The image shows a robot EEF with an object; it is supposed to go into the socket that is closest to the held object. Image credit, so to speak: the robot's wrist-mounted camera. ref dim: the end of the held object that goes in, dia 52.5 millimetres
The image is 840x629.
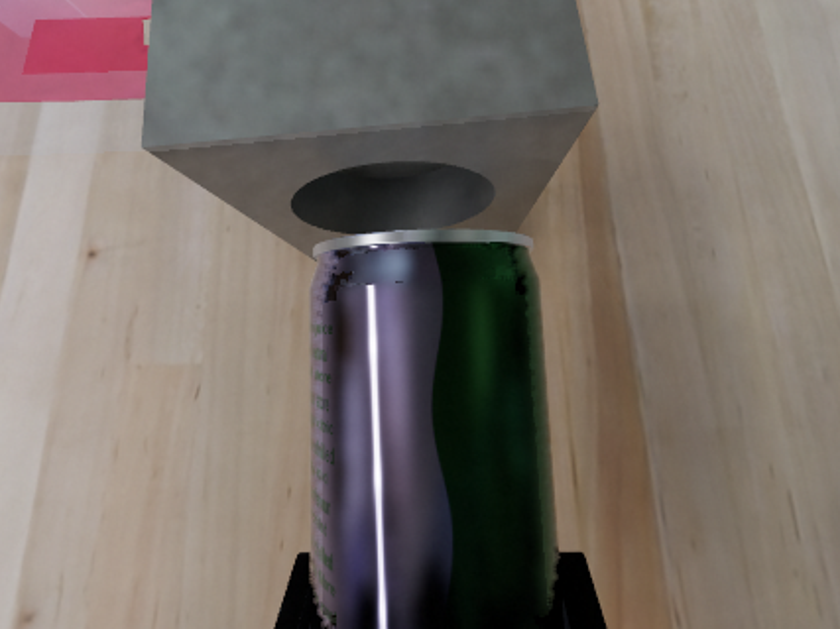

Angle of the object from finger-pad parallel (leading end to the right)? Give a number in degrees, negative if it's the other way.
-2
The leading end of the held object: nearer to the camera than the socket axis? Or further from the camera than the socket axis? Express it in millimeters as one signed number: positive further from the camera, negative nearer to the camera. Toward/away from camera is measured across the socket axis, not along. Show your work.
Leading end at (425, 246), socket at (396, 207)
Gap along the axis ≈ 16.4 mm
Pushed straight in, it lands at (418, 183)
Its miss has a component of 21.9 px nearer to the camera
Scale that way ≈ 1.4 px/mm
Offset = 21.9 / 1.4 = 15.6 mm
So: -15.6
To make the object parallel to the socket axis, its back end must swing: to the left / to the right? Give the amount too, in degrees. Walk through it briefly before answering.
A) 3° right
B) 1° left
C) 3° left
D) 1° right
Leading end at (425, 246)
50 mm back along its center line: (433, 466)
If it were straight, that would be at (447, 476)
The difference has a component of 13.1 px to the left
At about 4.61 px/mm, that's 13.1 / 4.61 = 2.8 mm
Its back end leans asin(2.8 / 50) = 3° that way, so its leading end points to the right
So: A
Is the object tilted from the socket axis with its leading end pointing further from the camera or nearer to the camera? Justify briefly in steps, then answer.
If it were straight, the object would be seen about 76° from end-on
It's seen about 83° from end-on
Its back end leans 83 - 76 = 7° further from the camera, so its leading end points nearer to the camera
So: Nearer
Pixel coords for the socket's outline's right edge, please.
(493, 199)
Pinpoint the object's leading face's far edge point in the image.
(423, 257)
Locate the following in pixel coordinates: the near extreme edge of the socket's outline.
(389, 162)
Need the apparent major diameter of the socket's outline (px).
204 px
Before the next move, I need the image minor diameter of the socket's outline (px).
73 px
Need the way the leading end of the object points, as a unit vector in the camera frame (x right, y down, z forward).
[-0.04, -0.99, 0.11]
